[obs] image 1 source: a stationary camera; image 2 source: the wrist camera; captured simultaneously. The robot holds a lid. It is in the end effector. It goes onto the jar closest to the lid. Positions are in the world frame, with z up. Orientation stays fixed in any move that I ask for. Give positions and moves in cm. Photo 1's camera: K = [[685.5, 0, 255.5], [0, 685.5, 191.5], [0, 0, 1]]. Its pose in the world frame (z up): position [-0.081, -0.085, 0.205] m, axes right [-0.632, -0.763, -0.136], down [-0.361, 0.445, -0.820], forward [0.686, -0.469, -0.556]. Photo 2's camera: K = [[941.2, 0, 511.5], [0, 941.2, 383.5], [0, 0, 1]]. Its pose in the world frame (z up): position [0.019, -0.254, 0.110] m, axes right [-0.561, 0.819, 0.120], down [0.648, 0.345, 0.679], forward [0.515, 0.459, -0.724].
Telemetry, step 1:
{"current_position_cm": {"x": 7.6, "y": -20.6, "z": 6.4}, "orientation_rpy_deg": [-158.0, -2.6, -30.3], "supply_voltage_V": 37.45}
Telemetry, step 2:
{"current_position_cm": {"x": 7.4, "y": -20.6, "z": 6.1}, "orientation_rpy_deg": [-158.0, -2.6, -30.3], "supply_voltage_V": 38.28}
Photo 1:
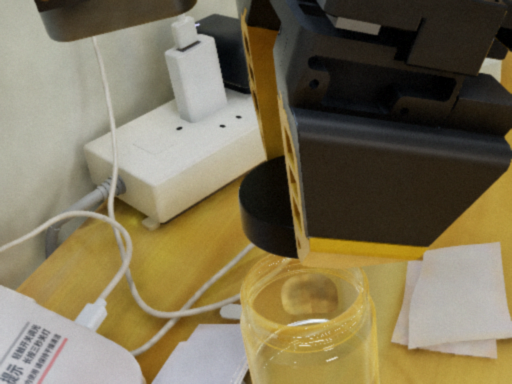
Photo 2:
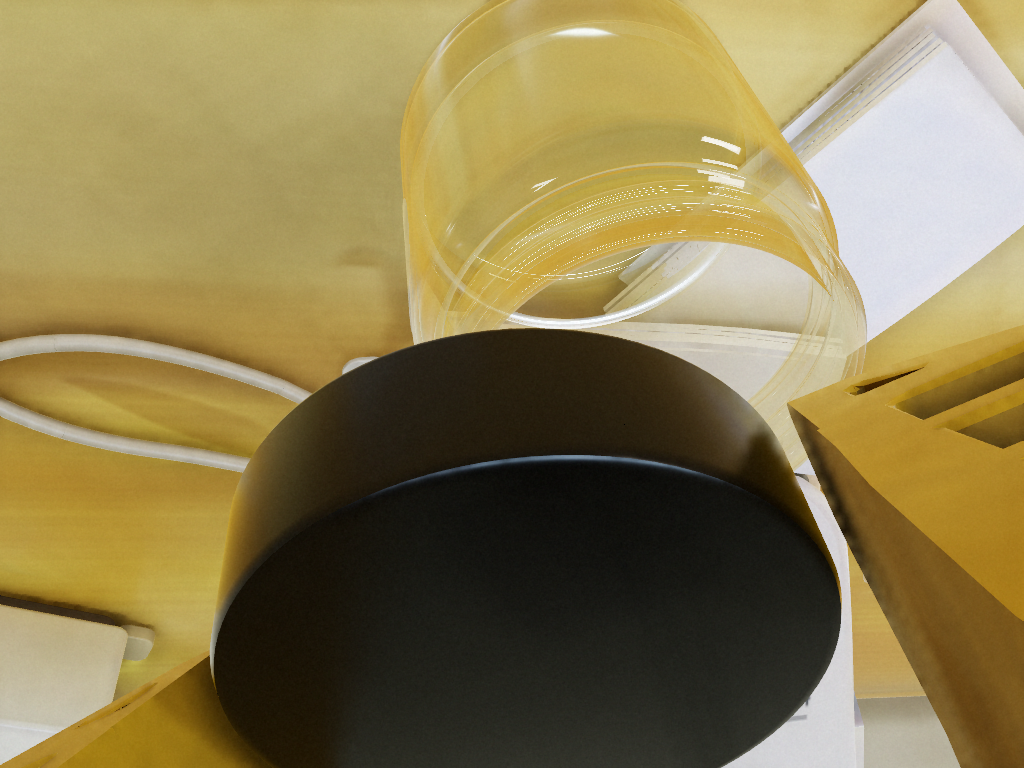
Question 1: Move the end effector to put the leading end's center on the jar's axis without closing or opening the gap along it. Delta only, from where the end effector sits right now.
{"x": -0.9, "y": 1.4, "z": 0.0}
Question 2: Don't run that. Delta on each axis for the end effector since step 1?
{"x": -0.2, "y": 0.0, "z": -0.3}
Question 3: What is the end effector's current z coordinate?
6.1
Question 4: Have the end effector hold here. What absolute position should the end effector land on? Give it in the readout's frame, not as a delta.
{"x": 7.4, "y": -20.6, "z": 6.1}
